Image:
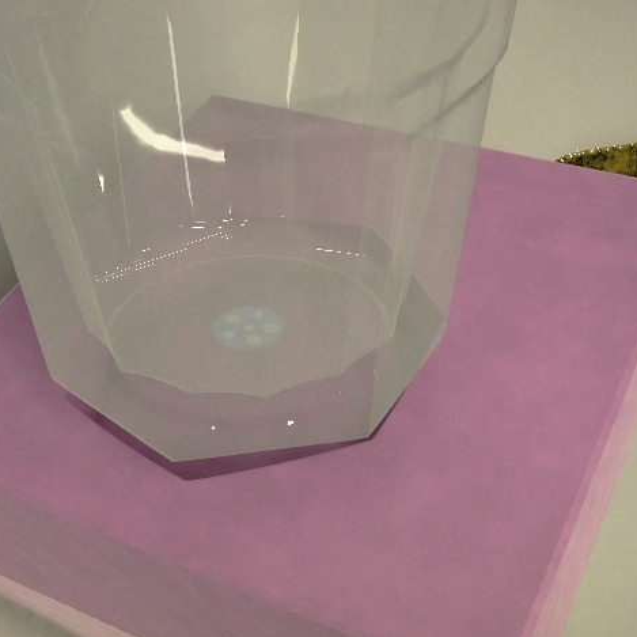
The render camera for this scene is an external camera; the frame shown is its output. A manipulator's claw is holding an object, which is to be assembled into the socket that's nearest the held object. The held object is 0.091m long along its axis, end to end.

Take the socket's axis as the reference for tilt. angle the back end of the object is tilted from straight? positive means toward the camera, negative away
-7°
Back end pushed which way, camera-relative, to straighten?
Toward the camera.
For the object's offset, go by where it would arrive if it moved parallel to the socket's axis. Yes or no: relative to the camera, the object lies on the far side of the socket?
No
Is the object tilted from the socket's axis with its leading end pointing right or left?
left
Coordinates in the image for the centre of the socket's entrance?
(251, 328)
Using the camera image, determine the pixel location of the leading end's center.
(249, 334)
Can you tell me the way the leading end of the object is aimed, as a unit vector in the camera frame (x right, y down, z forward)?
[-0.01, 0.81, 0.58]
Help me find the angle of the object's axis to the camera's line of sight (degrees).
54 degrees
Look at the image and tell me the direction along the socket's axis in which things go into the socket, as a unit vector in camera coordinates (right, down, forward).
[0.09, 0.71, 0.69]
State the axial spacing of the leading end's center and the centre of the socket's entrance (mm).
7.8 mm
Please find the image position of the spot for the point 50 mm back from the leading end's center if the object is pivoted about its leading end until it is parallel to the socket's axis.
(193, 75)
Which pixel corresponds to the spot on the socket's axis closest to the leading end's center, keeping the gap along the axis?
(245, 296)
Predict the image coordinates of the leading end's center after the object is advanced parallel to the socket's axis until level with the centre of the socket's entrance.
(255, 365)
